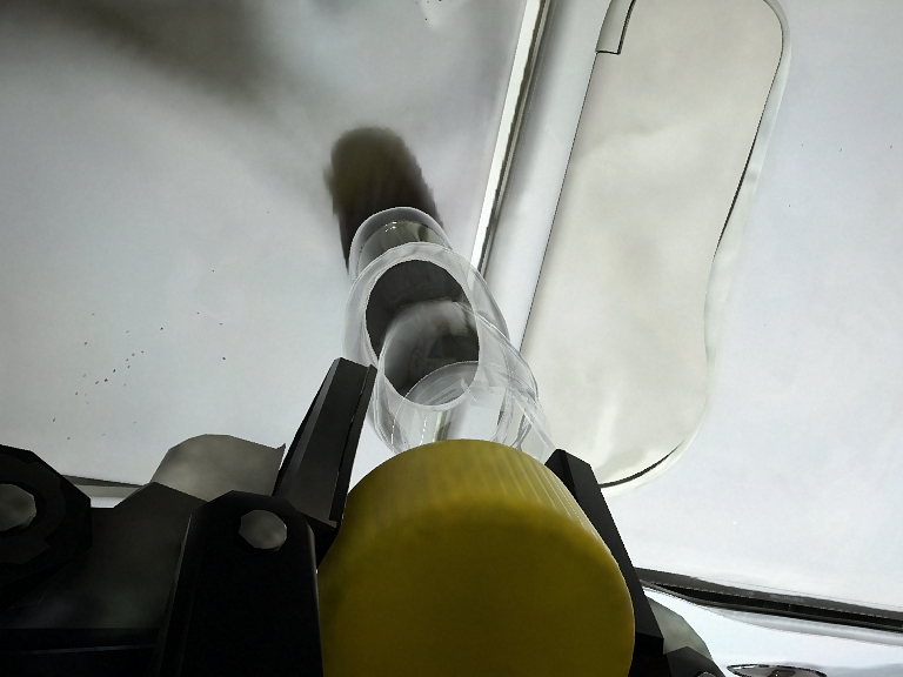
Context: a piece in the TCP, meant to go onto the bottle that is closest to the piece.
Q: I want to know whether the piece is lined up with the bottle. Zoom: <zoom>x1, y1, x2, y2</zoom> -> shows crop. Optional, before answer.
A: <zoom>240, 237, 680, 677</zoom>
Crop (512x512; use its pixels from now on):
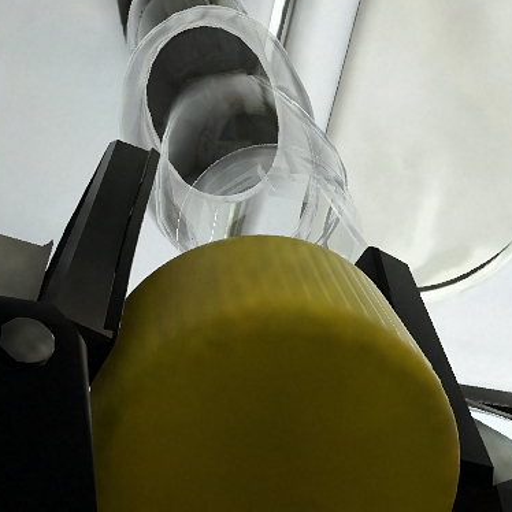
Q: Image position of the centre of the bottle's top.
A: (286, 274)
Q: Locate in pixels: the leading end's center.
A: (252, 381)
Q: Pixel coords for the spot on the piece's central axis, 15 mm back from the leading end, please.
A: (276, 481)
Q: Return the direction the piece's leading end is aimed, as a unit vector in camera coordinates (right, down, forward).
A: [-0.13, -0.20, 0.97]
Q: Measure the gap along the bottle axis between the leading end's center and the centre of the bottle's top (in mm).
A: 30.5 mm
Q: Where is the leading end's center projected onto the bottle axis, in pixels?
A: (336, 390)
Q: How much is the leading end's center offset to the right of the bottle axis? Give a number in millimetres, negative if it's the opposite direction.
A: -8.6
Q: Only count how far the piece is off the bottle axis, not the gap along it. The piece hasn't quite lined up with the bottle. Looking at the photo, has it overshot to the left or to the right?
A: It has overshot to the left.
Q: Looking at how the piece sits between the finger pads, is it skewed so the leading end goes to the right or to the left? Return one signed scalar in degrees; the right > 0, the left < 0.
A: 1
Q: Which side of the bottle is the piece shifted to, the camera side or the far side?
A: The camera side, 4.6 mm.
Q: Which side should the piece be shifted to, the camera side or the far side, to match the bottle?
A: The far side, 4.6 mm.
